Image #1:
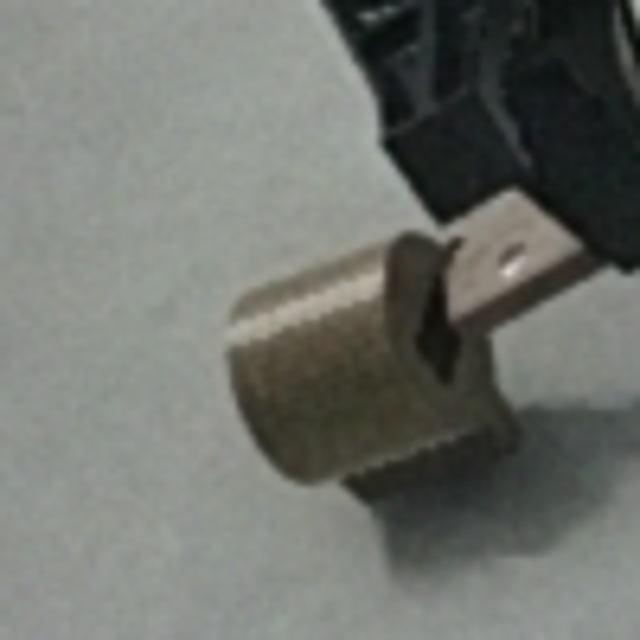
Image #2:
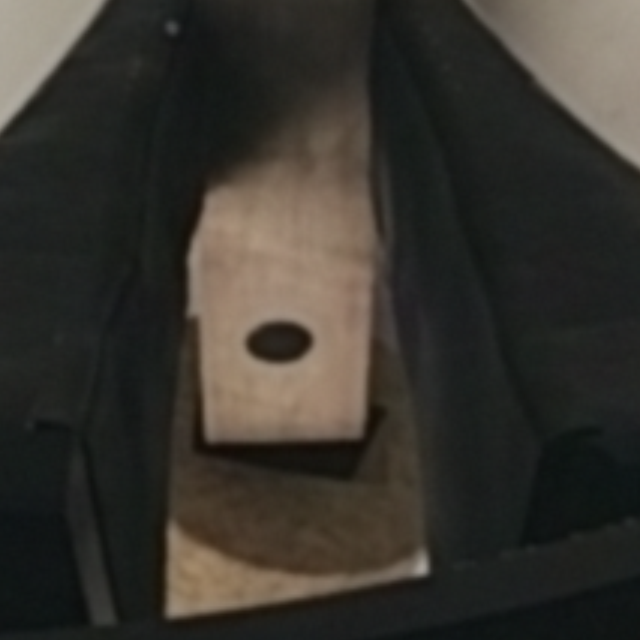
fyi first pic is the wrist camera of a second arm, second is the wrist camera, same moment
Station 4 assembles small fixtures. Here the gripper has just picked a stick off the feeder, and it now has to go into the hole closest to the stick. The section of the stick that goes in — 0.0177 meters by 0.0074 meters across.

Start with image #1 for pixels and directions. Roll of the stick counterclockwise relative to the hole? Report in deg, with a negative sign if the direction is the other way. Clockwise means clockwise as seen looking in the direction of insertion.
+5
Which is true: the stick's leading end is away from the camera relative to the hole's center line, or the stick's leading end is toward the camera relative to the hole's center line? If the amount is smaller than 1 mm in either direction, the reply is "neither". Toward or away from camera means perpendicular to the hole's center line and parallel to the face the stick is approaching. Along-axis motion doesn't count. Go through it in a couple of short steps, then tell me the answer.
Image #1: leading end at (455, 308), hole at (441, 330)
Image #2: leading end at (284, 418), hole at (293, 431)
Let g be the gap along the axis, d the offset away from image #1's camera, and s the offset downward in image #1
s ≈ -3.3 mm
In image #1 it looks 4.6 mm out along the axis: 0.85 g + 0.52 d = 4.6
In image #2 it looks -1.5 mm across the axis (right is positive): -0.95 d + 0.3 s = -1.5
Solving: g = 5.1 mm, d = 0.5 mm
Final answer: neither
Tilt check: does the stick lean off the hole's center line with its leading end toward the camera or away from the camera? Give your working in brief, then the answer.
If it were straight, the stick would be seen about 59° from end-on
It's seen about 71° from end-on
Its back end leans 71 - 59 = 12° away from the camera, so its leading end points toward the camera
Final answer: Toward
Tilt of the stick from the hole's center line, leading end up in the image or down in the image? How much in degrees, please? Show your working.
Leading end at (455, 308)
30 mm back along its center line: (566, 246)
If it were straight, that would be at (564, 268)
The difference has a component of 20.2 px up in the image
At about 5.05 px/mm, that's 20.2 / 5.05 = 4.0 mm
Its back end leans asin(4.0 / 30) = 8° that way, so its leading end points down in the image
Final answer: Down, 8°
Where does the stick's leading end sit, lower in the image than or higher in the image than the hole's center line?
Higher
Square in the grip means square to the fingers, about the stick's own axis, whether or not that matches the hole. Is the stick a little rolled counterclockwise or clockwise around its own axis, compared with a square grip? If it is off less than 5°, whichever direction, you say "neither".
neither
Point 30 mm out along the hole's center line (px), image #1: (549, 291)
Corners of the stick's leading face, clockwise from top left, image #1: (444, 269), (462, 293), (466, 347), (447, 323)
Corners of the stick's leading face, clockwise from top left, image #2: (207, 396), (359, 393), (363, 440), (206, 443)
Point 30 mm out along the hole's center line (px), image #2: (365, 266)
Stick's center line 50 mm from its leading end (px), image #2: (285, 83)
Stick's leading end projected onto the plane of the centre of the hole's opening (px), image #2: (273, 443)
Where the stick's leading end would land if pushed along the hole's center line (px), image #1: (437, 314)
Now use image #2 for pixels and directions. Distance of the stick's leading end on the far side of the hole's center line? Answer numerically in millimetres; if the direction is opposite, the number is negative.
-2.9
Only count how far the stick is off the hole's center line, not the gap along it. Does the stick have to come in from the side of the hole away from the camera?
No
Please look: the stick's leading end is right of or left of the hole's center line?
Left
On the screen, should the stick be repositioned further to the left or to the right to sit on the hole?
It should be repositioned further to the right.
